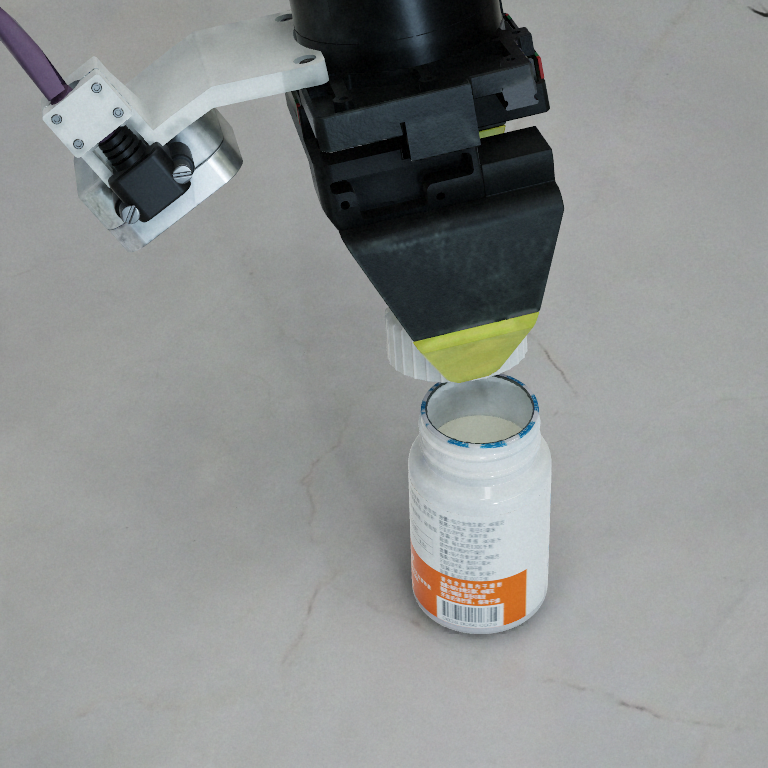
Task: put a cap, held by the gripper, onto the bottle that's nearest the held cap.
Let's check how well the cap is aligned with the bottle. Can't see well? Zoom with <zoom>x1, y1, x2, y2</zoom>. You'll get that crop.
<zoom>330, 270, 590, 530</zoom>
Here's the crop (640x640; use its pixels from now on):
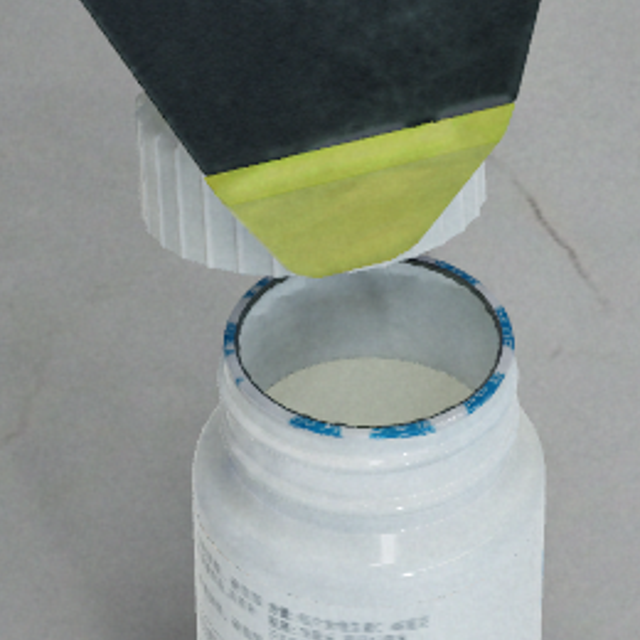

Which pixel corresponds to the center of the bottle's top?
(368, 338)

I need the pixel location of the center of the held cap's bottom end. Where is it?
(313, 203)

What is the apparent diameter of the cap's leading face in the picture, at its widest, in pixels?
345

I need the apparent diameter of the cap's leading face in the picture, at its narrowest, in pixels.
146

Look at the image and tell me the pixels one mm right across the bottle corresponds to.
8.2

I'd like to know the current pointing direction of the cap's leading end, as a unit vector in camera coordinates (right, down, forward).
[0.08, 0.90, 0.43]

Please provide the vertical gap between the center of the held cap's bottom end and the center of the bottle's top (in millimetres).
12.2

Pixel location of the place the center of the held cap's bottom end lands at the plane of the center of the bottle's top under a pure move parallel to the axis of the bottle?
(314, 279)

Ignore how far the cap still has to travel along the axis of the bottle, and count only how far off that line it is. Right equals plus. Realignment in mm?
6.5 mm

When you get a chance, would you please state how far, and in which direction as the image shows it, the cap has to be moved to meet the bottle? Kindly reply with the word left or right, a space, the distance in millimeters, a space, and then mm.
right 6.5 mm

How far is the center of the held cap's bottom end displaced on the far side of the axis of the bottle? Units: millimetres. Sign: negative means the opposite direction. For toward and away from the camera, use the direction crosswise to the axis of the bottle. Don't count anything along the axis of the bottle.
11.2

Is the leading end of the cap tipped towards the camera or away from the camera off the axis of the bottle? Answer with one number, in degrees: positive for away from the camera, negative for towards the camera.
-14

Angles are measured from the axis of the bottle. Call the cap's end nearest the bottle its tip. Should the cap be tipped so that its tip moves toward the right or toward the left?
Its tip should move toward the left.

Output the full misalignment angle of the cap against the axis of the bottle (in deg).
15
